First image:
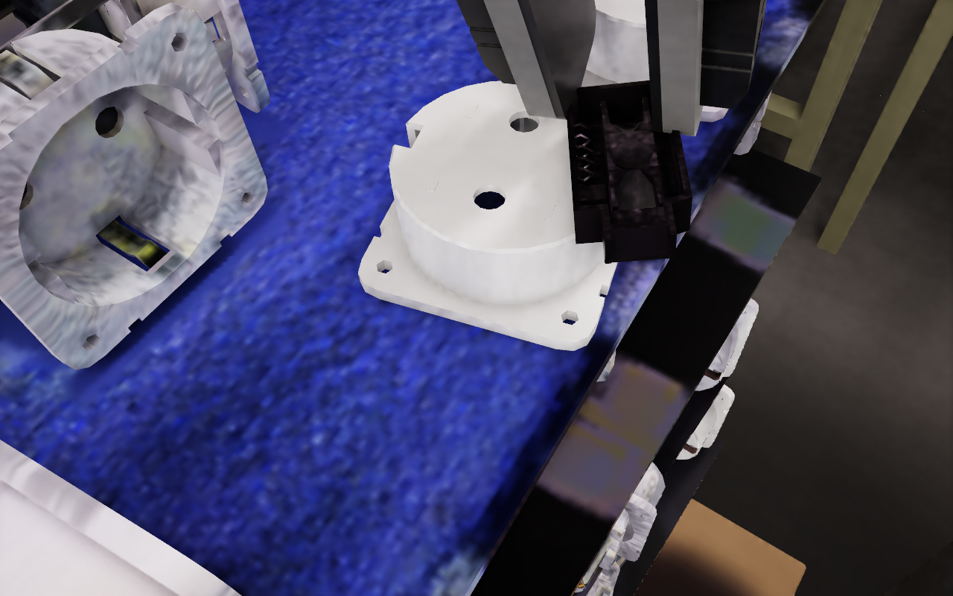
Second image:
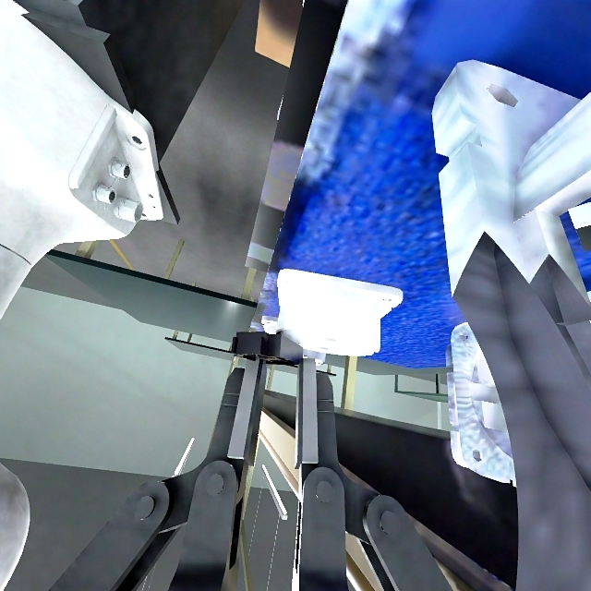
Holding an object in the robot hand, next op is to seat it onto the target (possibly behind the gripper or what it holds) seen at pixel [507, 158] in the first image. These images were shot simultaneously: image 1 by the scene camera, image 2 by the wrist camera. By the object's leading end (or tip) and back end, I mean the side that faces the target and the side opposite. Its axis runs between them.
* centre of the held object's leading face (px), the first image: [625, 183]
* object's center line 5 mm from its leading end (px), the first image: [625, 161]
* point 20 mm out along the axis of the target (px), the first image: [508, 65]
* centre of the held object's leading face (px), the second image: [271, 341]
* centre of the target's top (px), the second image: [325, 344]
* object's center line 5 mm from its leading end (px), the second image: [270, 354]
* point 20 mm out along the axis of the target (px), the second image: [317, 397]
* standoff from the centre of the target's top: 3.2 mm
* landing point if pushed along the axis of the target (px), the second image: [272, 333]
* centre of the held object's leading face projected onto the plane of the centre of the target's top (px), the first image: [623, 196]

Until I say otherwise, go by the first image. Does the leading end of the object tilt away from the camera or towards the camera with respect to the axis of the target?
towards

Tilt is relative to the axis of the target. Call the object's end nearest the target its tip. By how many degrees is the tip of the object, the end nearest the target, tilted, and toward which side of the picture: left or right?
7° to the right

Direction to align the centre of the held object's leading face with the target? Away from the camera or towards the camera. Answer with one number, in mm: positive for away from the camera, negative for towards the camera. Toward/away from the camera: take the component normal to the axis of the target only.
7.1

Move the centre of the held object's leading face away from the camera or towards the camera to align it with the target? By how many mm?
7.1 mm away

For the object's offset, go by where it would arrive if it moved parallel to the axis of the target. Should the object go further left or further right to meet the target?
left

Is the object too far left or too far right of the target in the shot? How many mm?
Right, 20.2 mm
